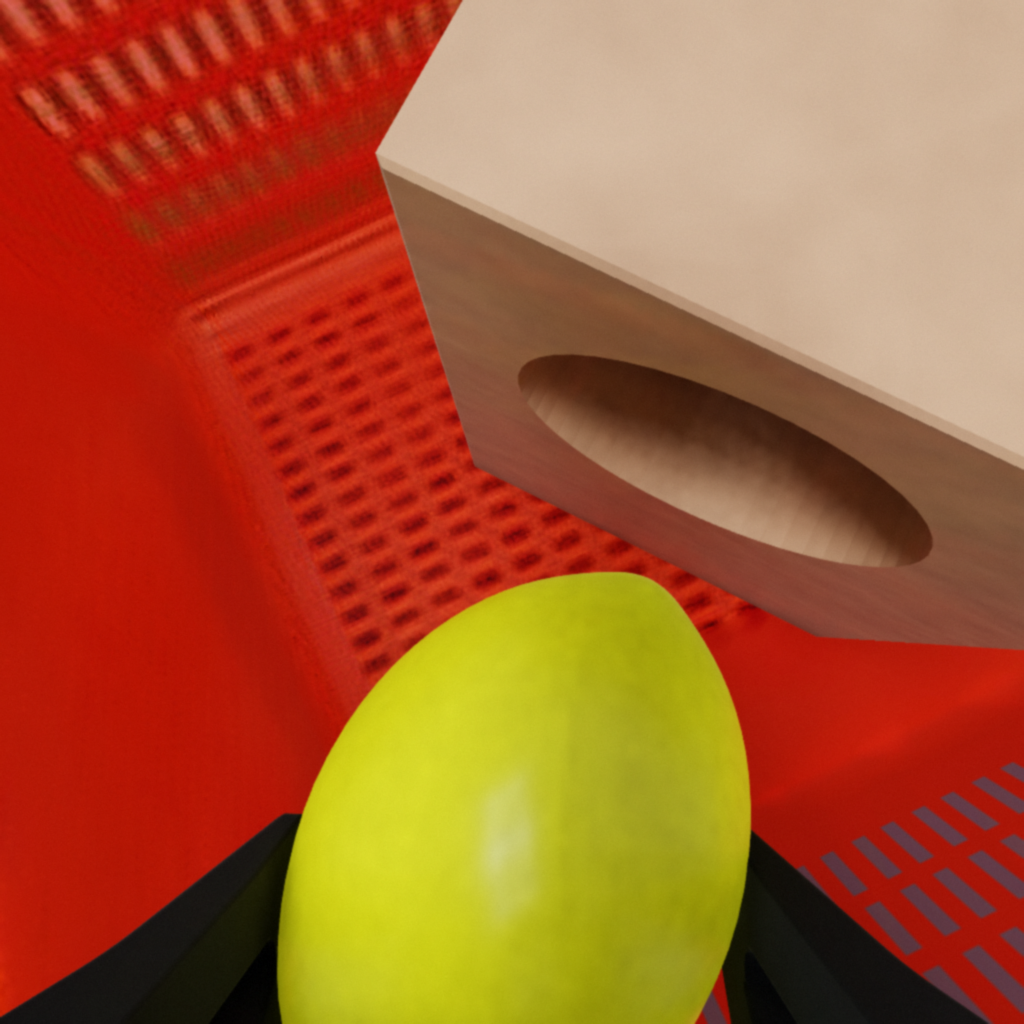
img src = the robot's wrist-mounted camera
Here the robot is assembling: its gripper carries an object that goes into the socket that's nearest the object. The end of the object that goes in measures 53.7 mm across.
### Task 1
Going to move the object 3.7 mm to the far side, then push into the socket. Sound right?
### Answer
Not yet. Swing the object's back end 6 degrees to the near side, pivoting on its leading end. Then make that move, and slide it straight in.
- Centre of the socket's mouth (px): (705, 470)
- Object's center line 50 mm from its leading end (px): (478, 928)
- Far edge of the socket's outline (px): (685, 512)
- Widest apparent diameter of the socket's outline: 449 px
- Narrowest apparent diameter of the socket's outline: 125 px
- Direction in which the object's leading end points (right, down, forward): [0.45, -0.89, 0.02]
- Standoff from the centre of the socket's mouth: 17.2 mm
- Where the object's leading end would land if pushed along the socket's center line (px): (706, 462)
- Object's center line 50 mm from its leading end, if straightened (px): (473, 945)
